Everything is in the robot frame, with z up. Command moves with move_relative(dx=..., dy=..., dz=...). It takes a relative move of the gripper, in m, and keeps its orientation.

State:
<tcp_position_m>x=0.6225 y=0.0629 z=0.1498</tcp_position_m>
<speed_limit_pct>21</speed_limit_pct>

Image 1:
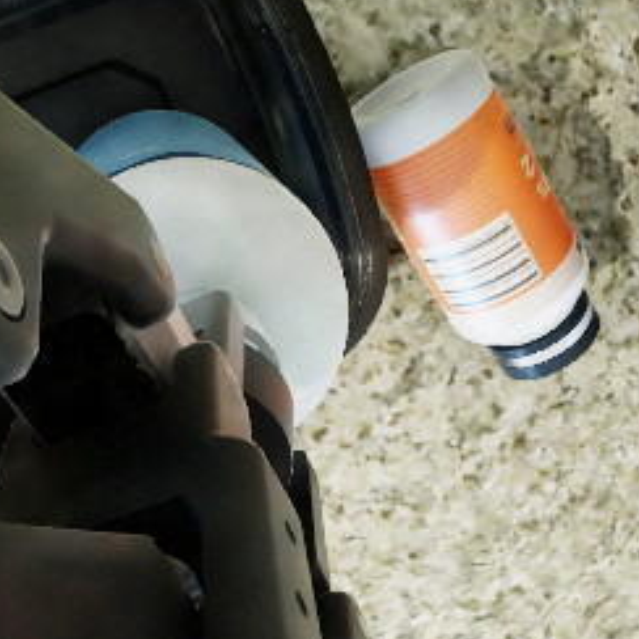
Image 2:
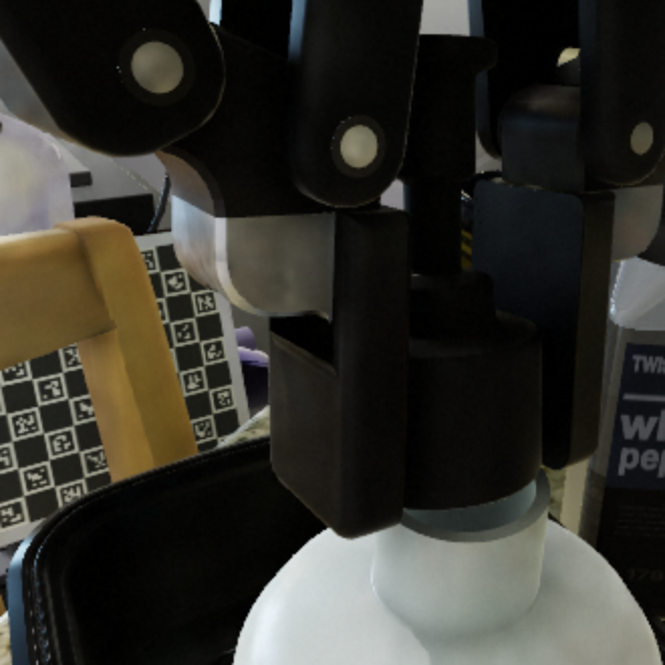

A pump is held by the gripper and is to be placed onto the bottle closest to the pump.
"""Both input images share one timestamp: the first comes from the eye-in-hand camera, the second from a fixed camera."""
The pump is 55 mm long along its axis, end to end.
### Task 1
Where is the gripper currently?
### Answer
x=0.6225 y=0.0629 z=0.1498

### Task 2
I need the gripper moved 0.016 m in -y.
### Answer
move_relative(dx=0.0000, dy=-0.0160, dz=0.0000)
